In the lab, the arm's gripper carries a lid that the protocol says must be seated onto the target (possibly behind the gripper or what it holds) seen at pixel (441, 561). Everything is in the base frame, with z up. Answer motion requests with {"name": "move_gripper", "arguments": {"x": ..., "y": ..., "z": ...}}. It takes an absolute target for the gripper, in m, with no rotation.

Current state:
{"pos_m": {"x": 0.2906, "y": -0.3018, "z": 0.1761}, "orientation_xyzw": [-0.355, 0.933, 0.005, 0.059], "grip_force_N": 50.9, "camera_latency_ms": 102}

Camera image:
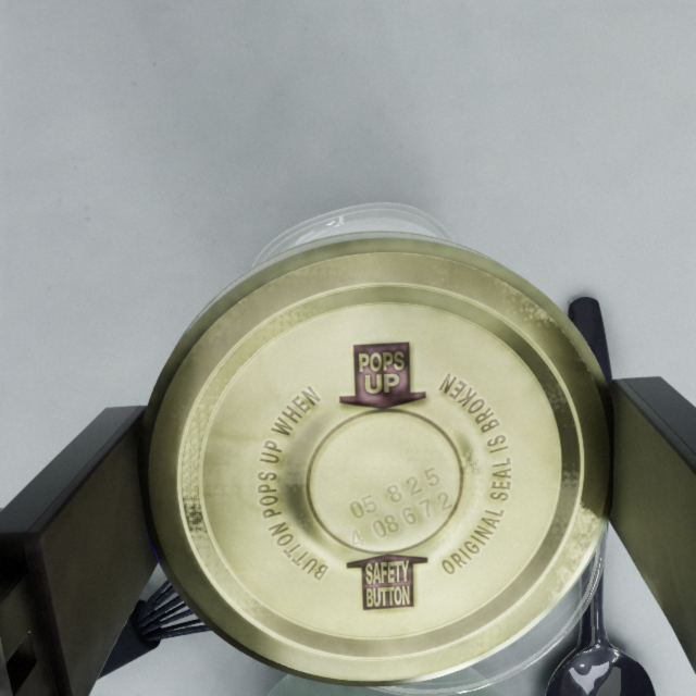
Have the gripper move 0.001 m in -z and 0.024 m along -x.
{"name": "move_gripper", "arguments": {"x": 0.2666, "y": -0.3018, "z": 0.1751}}
